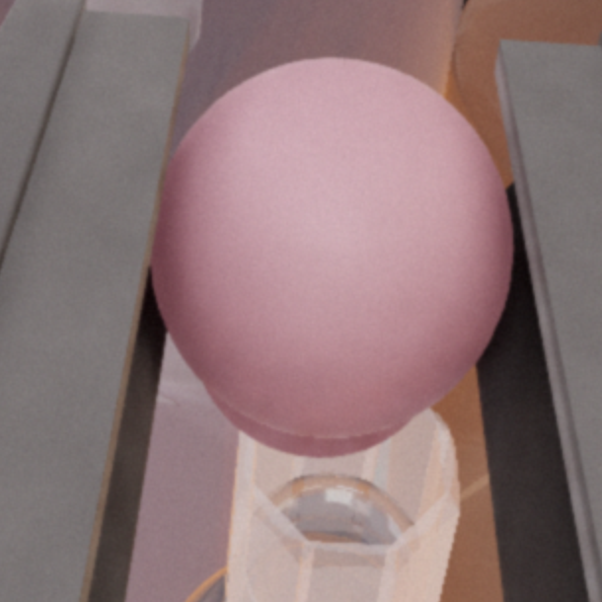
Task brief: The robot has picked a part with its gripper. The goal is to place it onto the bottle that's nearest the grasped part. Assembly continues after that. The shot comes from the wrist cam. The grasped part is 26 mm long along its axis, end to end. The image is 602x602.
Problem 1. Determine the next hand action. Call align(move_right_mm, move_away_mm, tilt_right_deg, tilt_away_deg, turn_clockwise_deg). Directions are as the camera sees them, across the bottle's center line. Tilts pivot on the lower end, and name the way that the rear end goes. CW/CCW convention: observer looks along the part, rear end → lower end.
align(3.9, -1.9, -1, 13, 0)
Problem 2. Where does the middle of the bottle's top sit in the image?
[350, 455]
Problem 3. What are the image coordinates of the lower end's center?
[318, 332]
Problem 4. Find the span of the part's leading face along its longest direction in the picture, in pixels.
250
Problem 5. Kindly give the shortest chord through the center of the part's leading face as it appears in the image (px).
234
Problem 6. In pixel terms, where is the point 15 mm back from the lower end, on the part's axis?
[334, 224]
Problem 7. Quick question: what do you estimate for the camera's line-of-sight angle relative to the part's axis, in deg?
28
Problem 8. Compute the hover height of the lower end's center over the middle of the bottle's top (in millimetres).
10.9
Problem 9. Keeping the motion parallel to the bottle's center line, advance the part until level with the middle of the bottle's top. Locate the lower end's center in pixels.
[305, 426]
